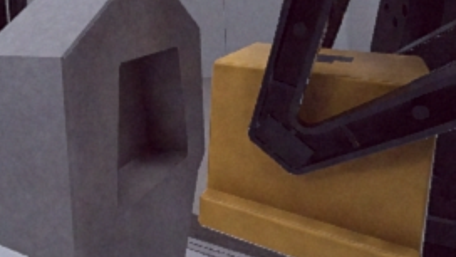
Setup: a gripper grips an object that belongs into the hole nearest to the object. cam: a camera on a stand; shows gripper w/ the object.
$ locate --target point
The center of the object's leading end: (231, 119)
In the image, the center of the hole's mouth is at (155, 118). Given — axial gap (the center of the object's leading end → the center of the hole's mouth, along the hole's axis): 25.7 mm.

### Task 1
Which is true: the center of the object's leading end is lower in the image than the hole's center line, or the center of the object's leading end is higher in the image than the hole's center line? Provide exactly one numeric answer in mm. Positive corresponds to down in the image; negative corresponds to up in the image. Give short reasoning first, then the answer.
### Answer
Leading end at (231, 119), hole at (155, 118)
Gap along the axis ≈ 25.7 mm
Pushed straight in, it lands at (155, 111)
Its miss has a component of 6.9 px up in the image
Scale that way ≈ 2.93 px/mm
Offset = 6.9 / 2.93 = 2.4 mm
So: -2.4
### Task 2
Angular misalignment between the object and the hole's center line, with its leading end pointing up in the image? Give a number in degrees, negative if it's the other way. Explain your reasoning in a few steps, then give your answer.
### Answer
Leading end at (231, 119)
30 mm back along its center line: (345, 141)
If it were straight, that would be at (345, 131)
The difference has a component of 10.3 px down in the image
At about 3.8 px/mm, that's 10.3 / 3.8 = 2.7 mm
Its tail end leans asin(2.7 / 30) = 5° that way, so its leading end points up in the image
So: +5
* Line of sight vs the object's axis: 76 deg
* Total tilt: 5 deg
